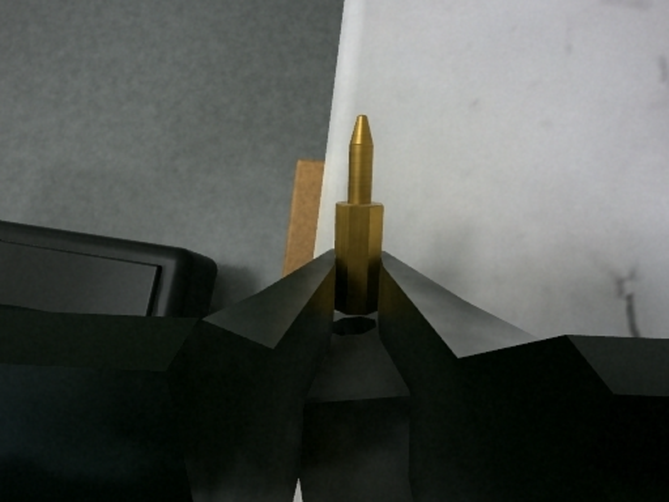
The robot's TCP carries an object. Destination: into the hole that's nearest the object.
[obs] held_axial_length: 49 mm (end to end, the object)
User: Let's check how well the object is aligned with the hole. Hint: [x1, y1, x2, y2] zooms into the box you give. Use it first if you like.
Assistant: [210, 120, 500, 410]
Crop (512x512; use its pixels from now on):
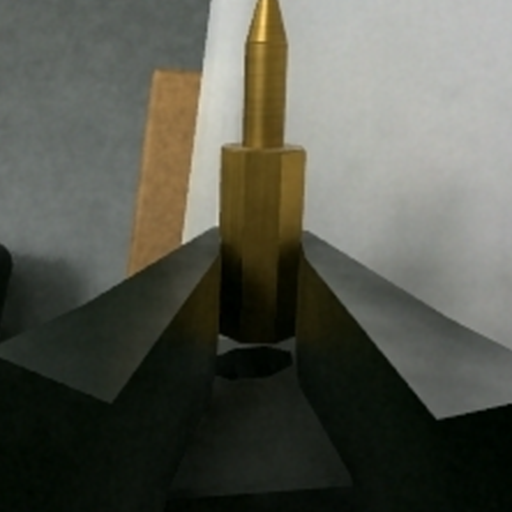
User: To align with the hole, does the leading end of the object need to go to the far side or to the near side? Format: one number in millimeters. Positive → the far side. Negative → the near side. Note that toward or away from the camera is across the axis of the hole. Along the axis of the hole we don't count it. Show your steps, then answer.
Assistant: Leading end at (256, 329), hole at (249, 361)
Gap along the axis ≈ 5.2 mm
Pushed straight in, it lands at (260, 361)
Its miss has a component of 1.1 px to the near side
Scale that way ≈ 2.37 px/mm
Offset = 1.1 / 2.37 = 0.5 mm
Final answer: 0.5
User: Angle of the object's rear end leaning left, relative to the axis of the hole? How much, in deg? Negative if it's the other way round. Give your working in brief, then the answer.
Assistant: Leading end at (256, 329)
30 mm back along its center line: (263, 132)
If it were straight, that would be at (235, 133)
The difference has a component of 27.3 px right
At about 6.95 px/mm, that's 27.3 / 6.95 = 3.9 mm
Its rear end leans asin(3.9 / 30) = 7° that way, so its leading end points left
Final answer: -7
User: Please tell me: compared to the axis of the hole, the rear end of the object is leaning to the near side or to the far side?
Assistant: near side
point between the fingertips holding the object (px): (258, 268)
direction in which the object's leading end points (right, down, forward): [-0.02, 0.97, 0.23]
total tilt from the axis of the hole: 8°
